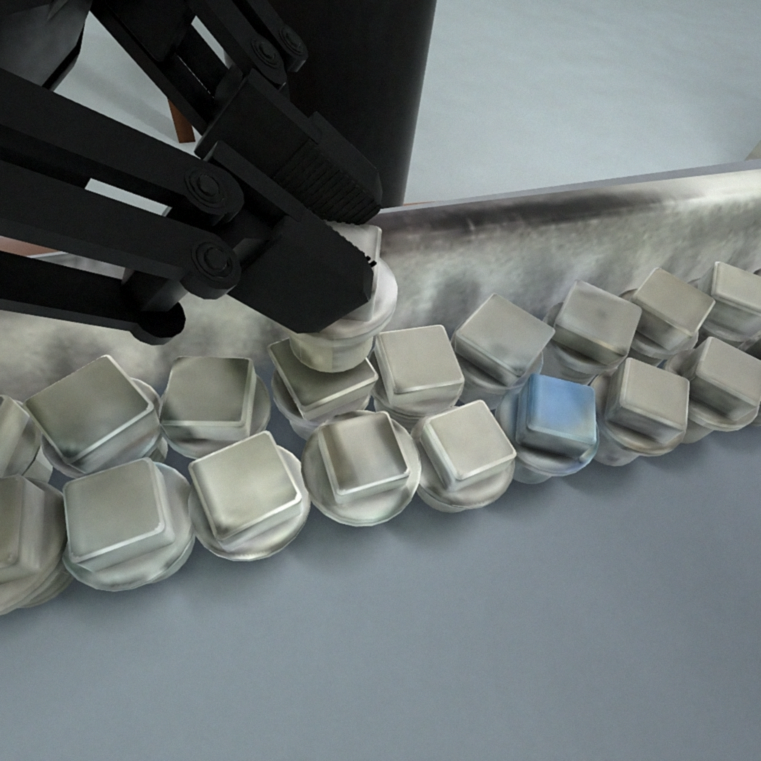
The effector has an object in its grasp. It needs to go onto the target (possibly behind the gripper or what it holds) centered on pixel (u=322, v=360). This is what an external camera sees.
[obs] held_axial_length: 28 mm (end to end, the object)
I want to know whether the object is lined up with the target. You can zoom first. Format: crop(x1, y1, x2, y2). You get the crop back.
crop(230, 240, 430, 440)
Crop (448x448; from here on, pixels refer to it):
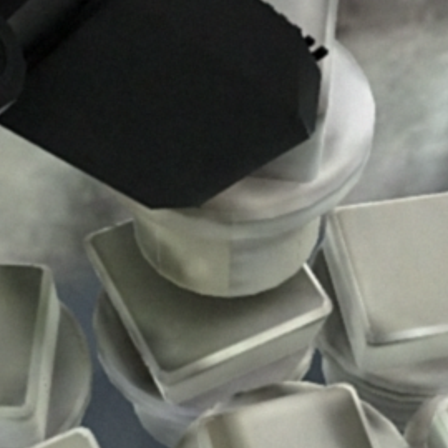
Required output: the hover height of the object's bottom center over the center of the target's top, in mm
5.0 mm
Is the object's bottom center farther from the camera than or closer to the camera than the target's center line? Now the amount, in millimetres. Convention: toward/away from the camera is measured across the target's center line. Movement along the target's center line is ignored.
farther, 2.4 mm
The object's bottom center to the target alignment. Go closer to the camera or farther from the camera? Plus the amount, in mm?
closer, 2.4 mm
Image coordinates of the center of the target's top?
[207, 269]
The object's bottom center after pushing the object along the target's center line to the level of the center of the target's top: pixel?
[226, 251]
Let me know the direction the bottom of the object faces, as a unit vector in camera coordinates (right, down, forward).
[-0.10, 0.53, 0.84]
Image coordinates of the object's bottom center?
[227, 224]
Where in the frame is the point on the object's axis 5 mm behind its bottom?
[227, 195]
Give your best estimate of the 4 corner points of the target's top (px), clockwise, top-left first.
[77, 233], [248, 169], [338, 307], [159, 385]
